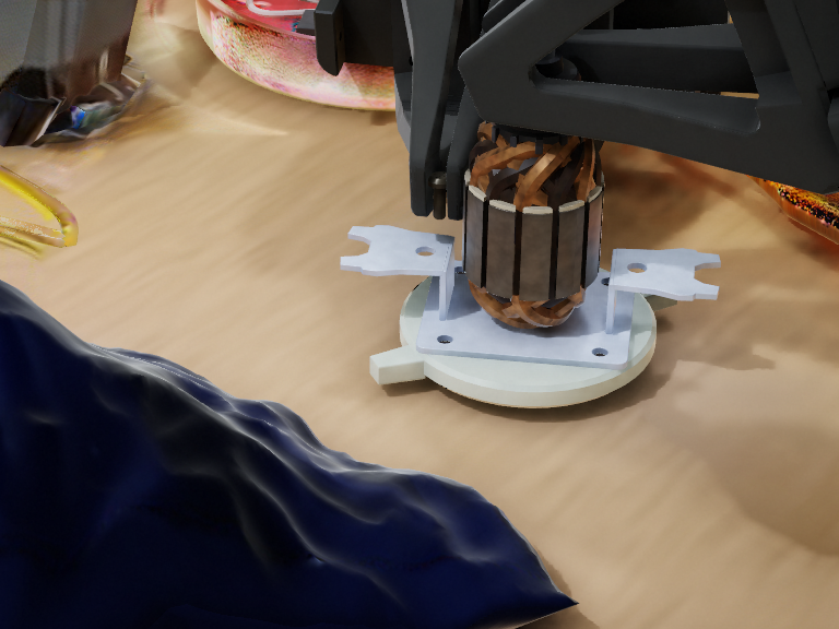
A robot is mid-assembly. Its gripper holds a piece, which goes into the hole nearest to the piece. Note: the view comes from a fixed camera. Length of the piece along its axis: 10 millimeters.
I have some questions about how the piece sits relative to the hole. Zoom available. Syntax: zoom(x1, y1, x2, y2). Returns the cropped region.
zoom(360, 130, 500, 270)
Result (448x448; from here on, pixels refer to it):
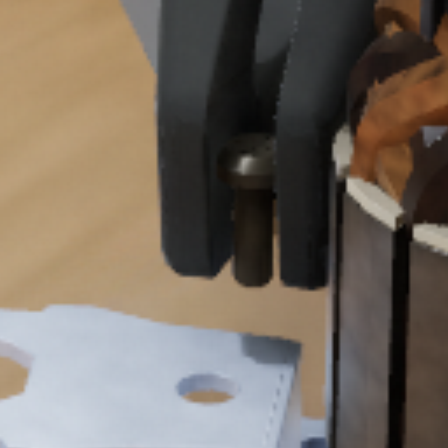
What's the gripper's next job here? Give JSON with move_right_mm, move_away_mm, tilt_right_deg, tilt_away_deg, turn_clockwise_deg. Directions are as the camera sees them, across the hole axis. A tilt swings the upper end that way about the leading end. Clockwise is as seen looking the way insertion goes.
{"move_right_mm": -2.9, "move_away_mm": -1.1, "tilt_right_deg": 0, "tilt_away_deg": -5, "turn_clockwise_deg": 0}
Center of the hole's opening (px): (208, 387)
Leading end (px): (252, 281)
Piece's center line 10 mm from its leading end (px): (255, 144)
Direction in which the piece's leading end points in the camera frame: [-0.01, 0.89, 0.46]
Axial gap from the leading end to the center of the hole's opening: 8 mm
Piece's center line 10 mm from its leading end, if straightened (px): (255, 150)
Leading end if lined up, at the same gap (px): (209, 288)
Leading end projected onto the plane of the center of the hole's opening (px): (250, 380)
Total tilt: 5 deg
